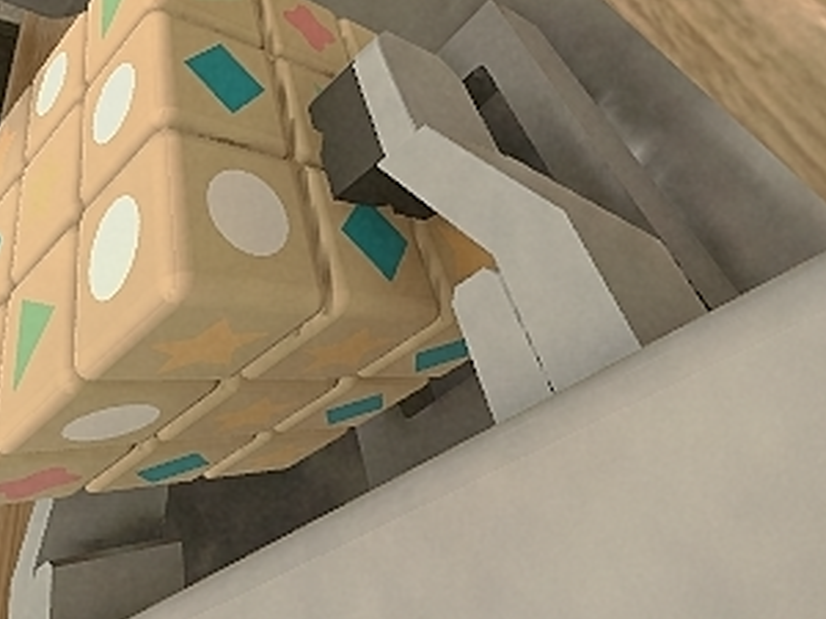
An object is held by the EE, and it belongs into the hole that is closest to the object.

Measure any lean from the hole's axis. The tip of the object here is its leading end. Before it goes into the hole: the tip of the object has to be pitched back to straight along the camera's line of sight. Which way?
Toward the lens
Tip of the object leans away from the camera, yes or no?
Yes
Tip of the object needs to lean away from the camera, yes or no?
No
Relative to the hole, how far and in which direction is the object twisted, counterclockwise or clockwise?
It's twisted 3° clockwise.
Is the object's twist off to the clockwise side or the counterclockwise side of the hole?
clockwise
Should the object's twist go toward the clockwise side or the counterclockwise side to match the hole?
counterclockwise
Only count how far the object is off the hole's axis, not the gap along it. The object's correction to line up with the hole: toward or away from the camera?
Away
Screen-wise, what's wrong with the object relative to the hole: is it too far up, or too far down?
It's too far down on the screen.
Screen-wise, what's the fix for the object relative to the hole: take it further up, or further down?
Take it further up on the screen.
